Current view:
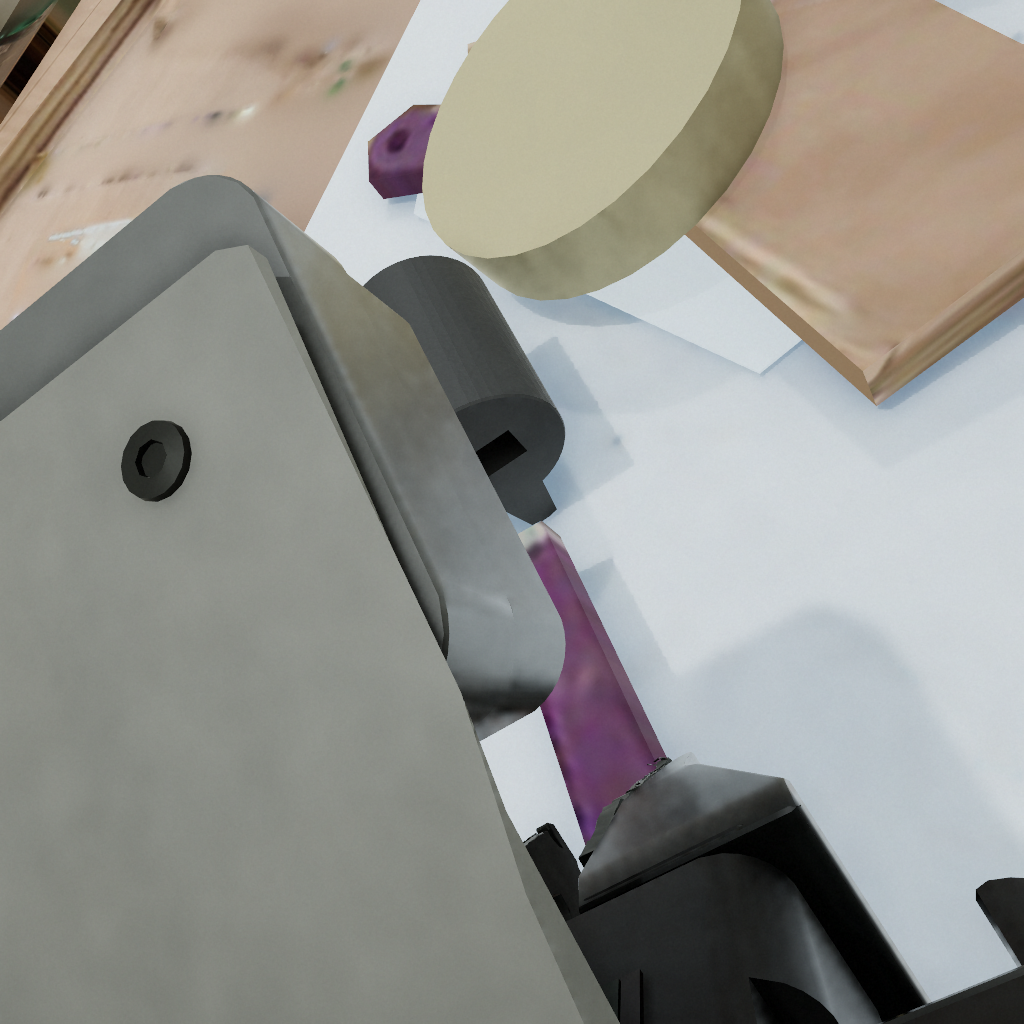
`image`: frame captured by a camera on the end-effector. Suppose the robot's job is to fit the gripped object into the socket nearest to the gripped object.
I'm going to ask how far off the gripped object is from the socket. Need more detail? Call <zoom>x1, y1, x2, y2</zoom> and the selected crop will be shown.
<zoom>310, 330, 770, 790</zoom>
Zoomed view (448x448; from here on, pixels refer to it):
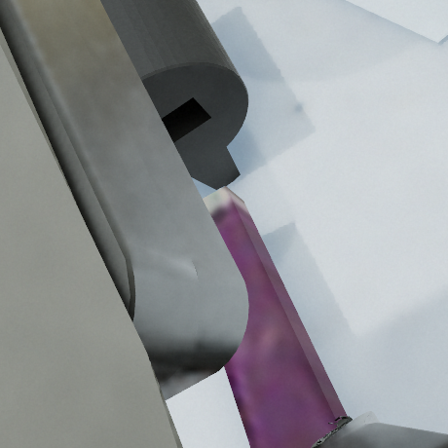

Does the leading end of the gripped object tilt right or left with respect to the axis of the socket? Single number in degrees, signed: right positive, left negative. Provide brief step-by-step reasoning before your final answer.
Leading end at [208, 205]
50 mm back along its center line: [289, 409]
If it were straight, that would be at [303, 404]
The difference has a component of 14.9 px left
At about 5.2 px/mm, that's 14.9 / 5.2 = 2.9 mm
Its tail end leans asin(2.9 / 50) = 3° that way, so its leading end points right
=> 3

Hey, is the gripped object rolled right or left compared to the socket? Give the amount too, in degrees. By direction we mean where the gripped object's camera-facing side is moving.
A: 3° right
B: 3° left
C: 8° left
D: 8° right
B

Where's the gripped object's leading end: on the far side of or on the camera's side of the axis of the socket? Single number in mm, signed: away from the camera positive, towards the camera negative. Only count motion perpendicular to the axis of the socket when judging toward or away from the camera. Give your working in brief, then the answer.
Leading end at [208, 205], socket at [171, 128]
Gap along the axis ≈ 17.6 mm
Pushed straight in, it lands at [181, 149]
Its miss has a component of 23.9 px away from the camera
Scale that way ≈ 2.57 px/mm
Offset = 23.9 / 2.57 = 9.3 mm
=> 9.3

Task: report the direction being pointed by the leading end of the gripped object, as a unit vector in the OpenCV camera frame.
[-0.30, -0.76, 0.57]
